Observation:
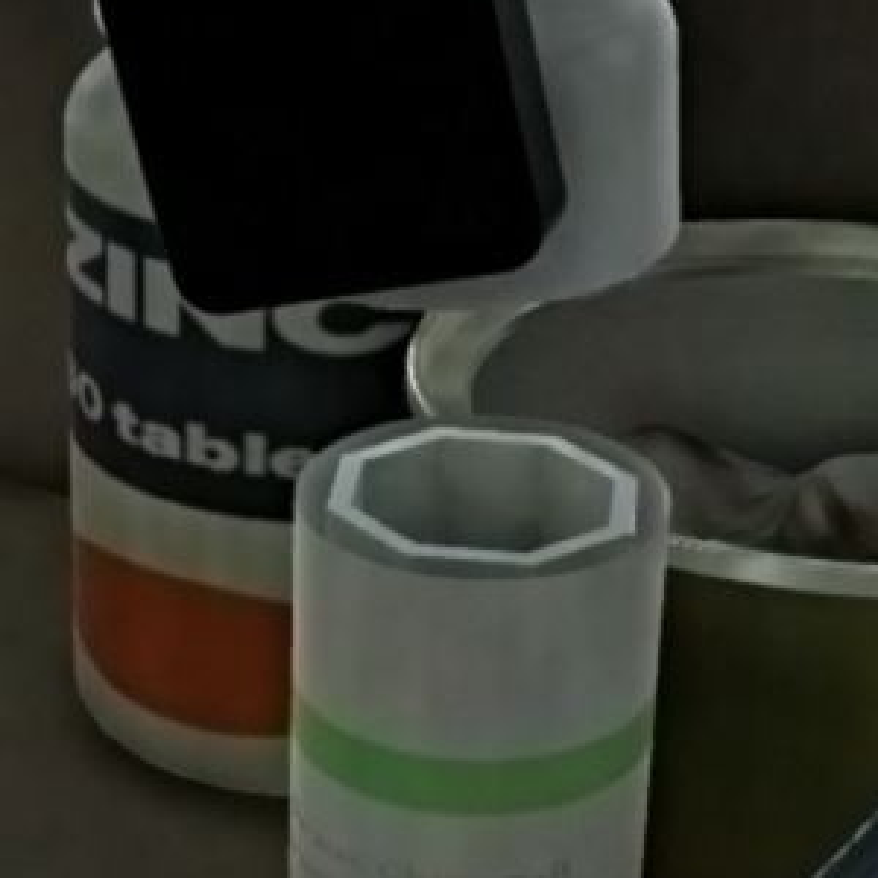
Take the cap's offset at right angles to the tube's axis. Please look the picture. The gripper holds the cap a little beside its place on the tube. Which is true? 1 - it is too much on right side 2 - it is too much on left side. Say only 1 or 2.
2
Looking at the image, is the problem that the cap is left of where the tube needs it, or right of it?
It's left of it.
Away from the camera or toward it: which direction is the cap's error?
Away from the camera.
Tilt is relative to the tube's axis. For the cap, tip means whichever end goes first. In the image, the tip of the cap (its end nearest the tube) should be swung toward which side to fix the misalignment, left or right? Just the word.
left
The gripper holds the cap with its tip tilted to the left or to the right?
The tip is tilted to the right.
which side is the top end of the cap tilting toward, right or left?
left
